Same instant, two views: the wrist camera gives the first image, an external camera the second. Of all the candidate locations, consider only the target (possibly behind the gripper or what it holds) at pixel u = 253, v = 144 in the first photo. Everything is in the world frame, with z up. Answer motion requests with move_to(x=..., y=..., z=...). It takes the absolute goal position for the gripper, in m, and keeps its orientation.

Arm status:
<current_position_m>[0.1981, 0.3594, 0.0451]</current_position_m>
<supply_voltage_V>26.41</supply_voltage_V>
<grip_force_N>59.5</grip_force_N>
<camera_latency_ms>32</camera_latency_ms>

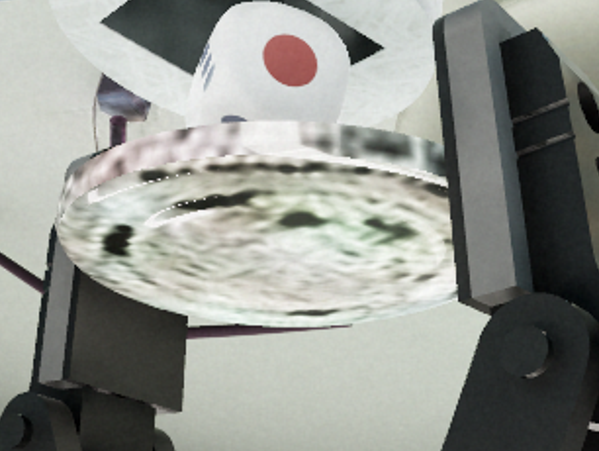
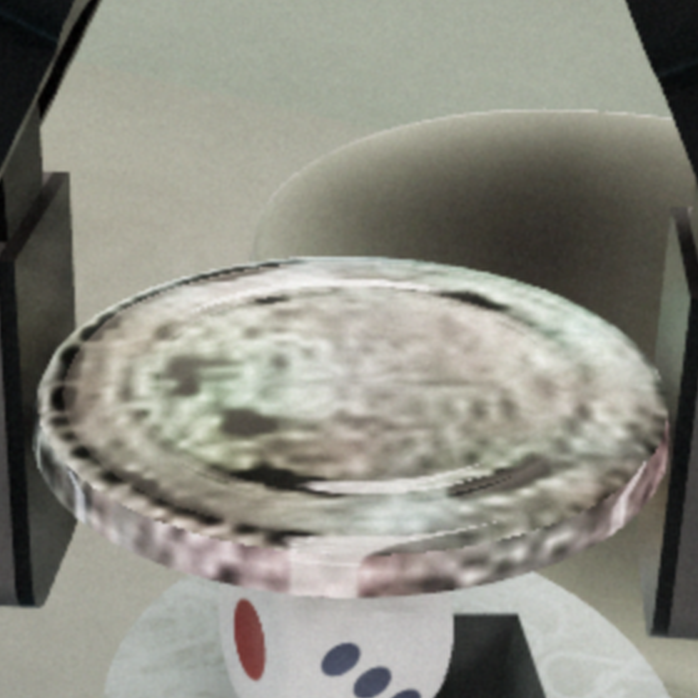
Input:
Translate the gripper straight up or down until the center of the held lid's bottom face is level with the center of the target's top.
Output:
move_to(x=0.1981, y=0.3594, z=0.0361)
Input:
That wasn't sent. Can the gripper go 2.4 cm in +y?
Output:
move_to(x=0.1981, y=0.3834, z=0.0451)
